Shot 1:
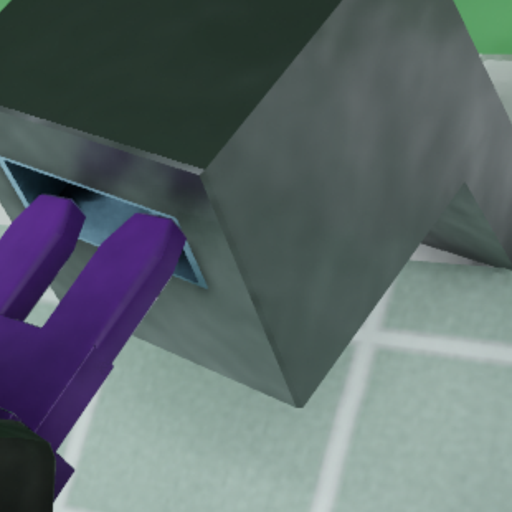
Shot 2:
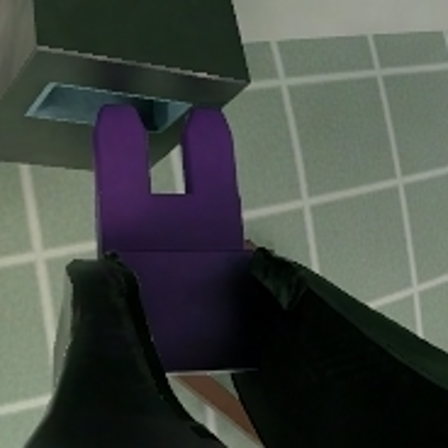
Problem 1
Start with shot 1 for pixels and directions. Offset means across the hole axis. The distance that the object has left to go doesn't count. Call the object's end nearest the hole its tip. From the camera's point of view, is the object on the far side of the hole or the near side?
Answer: The near side

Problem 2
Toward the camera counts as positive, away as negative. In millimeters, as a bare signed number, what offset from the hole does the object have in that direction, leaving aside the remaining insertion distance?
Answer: 9.7

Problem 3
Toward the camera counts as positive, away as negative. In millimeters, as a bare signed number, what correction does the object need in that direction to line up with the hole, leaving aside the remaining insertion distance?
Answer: -9.7

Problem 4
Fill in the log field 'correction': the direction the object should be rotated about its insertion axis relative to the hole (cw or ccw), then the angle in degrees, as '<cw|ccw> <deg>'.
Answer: cw 12

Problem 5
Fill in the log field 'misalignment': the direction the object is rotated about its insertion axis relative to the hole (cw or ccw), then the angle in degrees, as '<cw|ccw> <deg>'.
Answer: ccw 12

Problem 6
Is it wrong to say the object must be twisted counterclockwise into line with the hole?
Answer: Yes

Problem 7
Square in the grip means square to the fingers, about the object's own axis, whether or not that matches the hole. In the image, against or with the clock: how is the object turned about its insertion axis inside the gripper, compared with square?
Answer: against the clock

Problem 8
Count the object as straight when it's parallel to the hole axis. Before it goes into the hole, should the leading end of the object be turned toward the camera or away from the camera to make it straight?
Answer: away

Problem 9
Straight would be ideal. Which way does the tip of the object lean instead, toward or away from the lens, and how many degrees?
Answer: Toward the lens, 4°

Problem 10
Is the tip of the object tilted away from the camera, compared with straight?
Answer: No

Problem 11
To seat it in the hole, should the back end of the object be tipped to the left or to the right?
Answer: left

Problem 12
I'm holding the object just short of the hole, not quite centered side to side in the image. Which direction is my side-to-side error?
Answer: Rightward.

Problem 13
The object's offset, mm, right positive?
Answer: 0.7 mm
